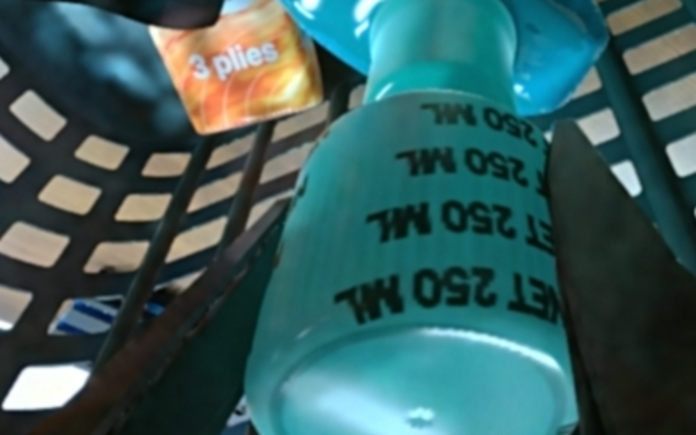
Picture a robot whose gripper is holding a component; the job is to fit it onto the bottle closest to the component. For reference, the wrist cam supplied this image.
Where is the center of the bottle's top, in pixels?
(439, 134)
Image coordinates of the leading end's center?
(435, 189)
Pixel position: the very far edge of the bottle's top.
(437, 195)
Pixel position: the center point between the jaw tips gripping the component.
(441, 204)
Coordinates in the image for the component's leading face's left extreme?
(303, 186)
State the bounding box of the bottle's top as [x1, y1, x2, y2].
[358, 66, 518, 195]
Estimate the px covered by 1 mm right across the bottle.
6.6
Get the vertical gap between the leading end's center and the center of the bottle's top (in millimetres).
15 mm
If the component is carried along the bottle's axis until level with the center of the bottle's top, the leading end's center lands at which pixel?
(438, 120)
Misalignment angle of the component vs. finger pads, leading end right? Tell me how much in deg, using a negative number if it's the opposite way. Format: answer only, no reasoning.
1
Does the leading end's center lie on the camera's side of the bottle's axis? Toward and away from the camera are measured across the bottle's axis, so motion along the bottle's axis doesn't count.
Yes
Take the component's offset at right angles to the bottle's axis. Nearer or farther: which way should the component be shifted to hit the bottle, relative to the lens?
Farther
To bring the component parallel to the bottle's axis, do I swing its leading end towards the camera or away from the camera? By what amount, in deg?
Away, 2°
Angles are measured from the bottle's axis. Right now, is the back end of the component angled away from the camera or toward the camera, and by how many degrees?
Away from the camera, 2 degrees
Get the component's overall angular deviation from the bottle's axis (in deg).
2°
